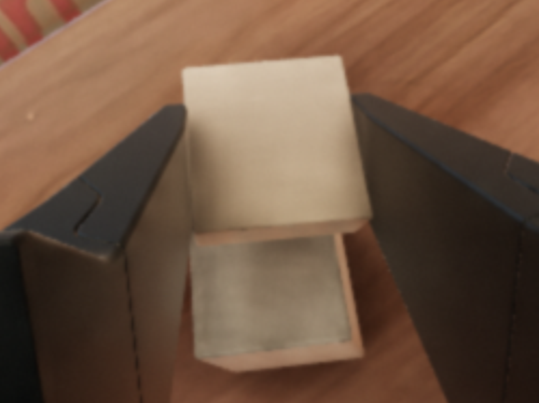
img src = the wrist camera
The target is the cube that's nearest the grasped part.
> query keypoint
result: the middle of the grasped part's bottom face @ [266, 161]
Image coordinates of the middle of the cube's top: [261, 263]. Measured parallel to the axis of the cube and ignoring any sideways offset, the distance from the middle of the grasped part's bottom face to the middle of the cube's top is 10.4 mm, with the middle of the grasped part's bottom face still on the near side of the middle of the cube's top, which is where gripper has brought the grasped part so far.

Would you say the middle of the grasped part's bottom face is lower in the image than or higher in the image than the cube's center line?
Higher
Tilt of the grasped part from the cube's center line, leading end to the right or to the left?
Left
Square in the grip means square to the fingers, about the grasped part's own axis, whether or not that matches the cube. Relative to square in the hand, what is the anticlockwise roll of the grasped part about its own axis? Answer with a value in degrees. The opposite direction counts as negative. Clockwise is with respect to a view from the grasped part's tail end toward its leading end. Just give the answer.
2
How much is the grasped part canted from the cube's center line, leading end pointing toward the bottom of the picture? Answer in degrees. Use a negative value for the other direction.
-6
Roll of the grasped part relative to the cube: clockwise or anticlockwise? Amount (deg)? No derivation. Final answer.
0 deg
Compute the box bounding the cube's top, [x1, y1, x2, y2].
[186, 177, 353, 359]
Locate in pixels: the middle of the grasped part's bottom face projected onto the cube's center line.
[250, 251]
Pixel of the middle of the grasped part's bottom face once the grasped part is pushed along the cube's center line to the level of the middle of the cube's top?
[275, 178]
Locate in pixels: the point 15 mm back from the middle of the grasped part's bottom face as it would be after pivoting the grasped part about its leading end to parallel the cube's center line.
[250, 130]
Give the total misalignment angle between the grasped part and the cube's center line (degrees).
15 deg
